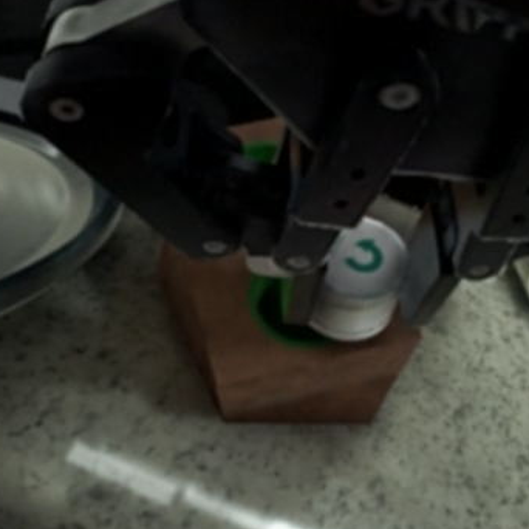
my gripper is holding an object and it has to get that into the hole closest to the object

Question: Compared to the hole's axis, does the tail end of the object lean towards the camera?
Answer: no
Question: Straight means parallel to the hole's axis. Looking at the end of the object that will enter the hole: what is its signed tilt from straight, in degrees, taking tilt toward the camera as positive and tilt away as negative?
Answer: 6.2°
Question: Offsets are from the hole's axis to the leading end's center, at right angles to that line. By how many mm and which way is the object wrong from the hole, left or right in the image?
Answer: 12.2 mm right
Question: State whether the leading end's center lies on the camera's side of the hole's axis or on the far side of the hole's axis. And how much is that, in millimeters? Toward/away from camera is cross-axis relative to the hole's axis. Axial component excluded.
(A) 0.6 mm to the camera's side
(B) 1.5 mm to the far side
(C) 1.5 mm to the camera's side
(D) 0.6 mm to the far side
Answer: C
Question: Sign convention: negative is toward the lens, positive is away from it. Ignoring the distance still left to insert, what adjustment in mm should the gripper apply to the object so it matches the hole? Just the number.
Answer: 1.5
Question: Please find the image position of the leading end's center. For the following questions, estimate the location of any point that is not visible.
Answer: [344, 297]
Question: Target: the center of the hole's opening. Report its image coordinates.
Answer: [305, 296]
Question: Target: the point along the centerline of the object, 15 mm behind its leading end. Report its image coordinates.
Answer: [353, 270]
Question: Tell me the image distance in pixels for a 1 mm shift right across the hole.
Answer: 3.1
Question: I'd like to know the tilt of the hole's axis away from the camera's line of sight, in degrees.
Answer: 26.8
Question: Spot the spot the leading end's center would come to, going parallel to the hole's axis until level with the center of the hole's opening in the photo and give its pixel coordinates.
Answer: [342, 307]
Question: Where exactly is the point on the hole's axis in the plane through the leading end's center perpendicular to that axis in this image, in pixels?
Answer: [306, 285]
